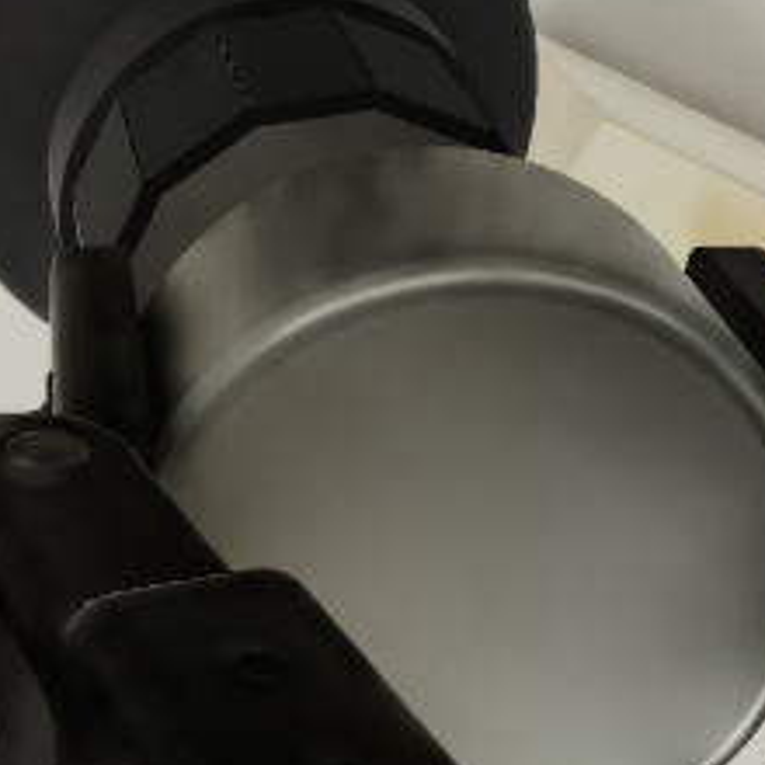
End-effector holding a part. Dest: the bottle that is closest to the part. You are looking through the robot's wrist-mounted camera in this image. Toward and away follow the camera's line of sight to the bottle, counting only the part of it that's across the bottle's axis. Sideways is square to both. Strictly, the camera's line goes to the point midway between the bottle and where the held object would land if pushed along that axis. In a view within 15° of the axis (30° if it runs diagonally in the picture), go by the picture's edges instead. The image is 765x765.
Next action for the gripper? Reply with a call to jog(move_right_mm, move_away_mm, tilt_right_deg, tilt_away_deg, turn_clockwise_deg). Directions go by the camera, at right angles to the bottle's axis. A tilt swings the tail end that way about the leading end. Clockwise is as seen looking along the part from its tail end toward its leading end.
jog(-1.9, -2.6, 4, 6, 0)
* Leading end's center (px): [415, 433]
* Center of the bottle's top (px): [333, 315]
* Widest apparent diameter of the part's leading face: 615 px
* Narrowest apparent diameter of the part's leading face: 547 px
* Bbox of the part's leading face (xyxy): [111, 145, 724, 697]
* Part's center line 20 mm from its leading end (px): [459, 560]
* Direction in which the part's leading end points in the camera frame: [0.03, -0.29, 0.96]
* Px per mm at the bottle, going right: 11.1
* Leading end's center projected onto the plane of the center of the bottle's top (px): [363, 328]
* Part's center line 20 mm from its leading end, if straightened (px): [487, 577]
